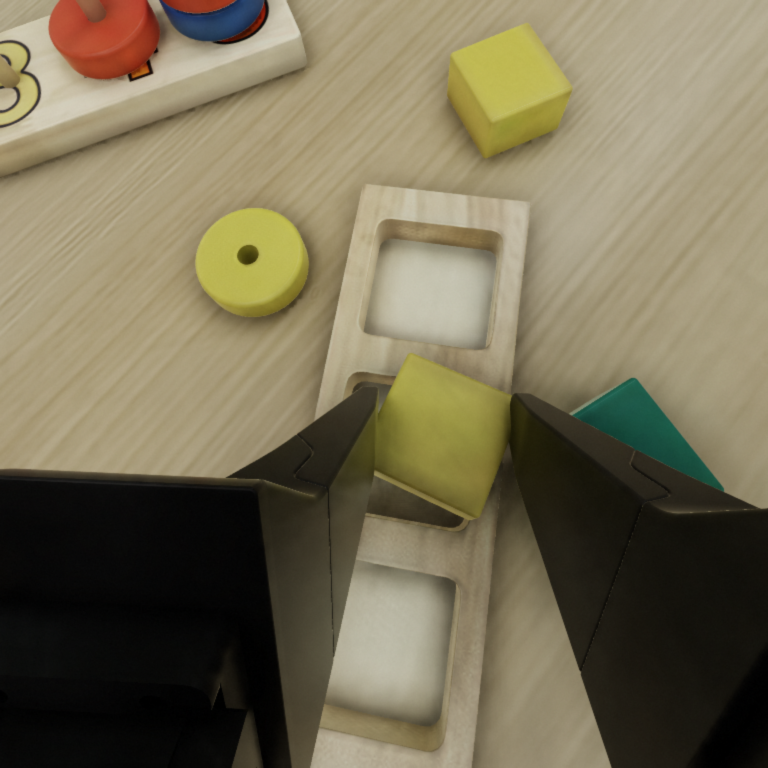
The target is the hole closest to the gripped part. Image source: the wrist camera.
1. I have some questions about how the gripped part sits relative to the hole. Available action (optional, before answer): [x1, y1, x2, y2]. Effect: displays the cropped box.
[240, 250, 600, 610]
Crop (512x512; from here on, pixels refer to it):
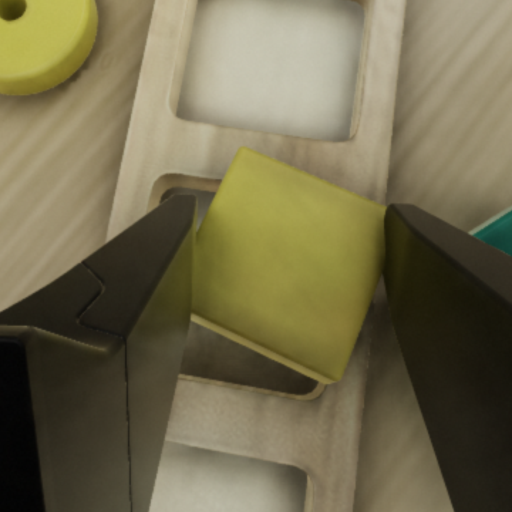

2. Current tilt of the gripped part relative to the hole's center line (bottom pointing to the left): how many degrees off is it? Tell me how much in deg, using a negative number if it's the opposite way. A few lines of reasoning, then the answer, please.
Bottom at (280, 269)
10 mm back along its center line: (286, 255)
If it were straight, that would be at (283, 262)
The difference has a component of 3.5 px to the right
At about 5.86 px/mm, that's 3.5 / 5.86 = 0.6 mm
Its back end leans asin(0.6 / 10) = 3° that way, so its bottom points to the left
=> 3

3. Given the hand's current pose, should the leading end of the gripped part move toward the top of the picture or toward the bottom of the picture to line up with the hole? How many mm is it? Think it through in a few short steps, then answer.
Bottom at (280, 269), hole at (235, 281)
Gap along the axis ≈ 5.1 mm
Pushed straight in, it lands at (279, 272)
Its miss has a component of 8.6 px toward the top of the picture
Scale that way ≈ 5.16 px/mm
Offset = 8.6 / 5.16 = 1.7 mm
=> down, 1.7 mm

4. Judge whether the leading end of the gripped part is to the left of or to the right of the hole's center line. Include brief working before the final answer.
Bottom at (280, 269), hole at (235, 281)
Gap along the axis ≈ 5.1 mm
Pushed straight in, it lands at (279, 272)
Its miss has a component of 43.8 px to the right
Scale that way ≈ 5.15 px/mm
Offset = 43.8 / 5.15 = 8.5 mm
=> right

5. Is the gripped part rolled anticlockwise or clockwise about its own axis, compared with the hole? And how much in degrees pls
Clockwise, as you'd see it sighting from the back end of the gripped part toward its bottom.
clockwise, 15 degrees

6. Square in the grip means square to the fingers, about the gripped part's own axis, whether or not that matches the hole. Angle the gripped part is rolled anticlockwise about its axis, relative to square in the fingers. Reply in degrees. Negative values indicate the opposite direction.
-23

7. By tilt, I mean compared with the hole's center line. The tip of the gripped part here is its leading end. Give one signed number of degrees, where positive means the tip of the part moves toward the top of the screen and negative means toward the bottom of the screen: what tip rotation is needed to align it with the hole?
6

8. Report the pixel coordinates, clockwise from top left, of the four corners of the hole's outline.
(154, 169), (350, 199), (325, 405), (115, 366)

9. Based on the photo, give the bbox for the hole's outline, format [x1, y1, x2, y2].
[115, 169, 350, 405]

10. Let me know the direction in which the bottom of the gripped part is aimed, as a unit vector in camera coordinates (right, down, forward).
[0.00, 0.34, 0.94]
